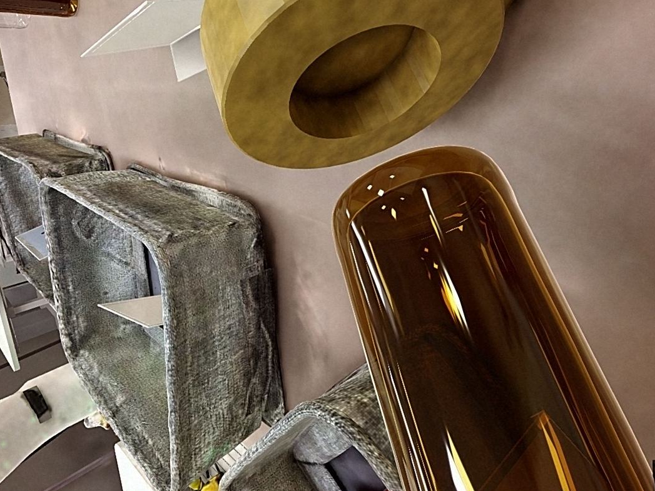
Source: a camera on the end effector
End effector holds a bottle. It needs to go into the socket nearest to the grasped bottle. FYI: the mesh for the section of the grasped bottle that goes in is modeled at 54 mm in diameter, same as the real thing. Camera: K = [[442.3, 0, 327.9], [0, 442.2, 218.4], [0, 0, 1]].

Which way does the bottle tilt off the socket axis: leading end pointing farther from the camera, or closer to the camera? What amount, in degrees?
farther, 5.9 degrees
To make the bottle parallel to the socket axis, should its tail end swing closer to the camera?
no
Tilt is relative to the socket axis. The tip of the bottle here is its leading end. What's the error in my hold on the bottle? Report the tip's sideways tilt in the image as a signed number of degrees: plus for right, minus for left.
3.3°
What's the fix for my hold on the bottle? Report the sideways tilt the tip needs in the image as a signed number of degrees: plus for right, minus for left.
-3.3°
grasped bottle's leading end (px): [408, 191]
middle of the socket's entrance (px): [365, 90]
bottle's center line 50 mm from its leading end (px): [469, 352]
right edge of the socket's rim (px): [441, 51]
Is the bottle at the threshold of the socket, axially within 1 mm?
no
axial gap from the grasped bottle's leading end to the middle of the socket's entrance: 39.7 mm
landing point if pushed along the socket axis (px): [363, 91]
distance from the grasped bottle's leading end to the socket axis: 0.8 mm
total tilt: 6.7 degrees
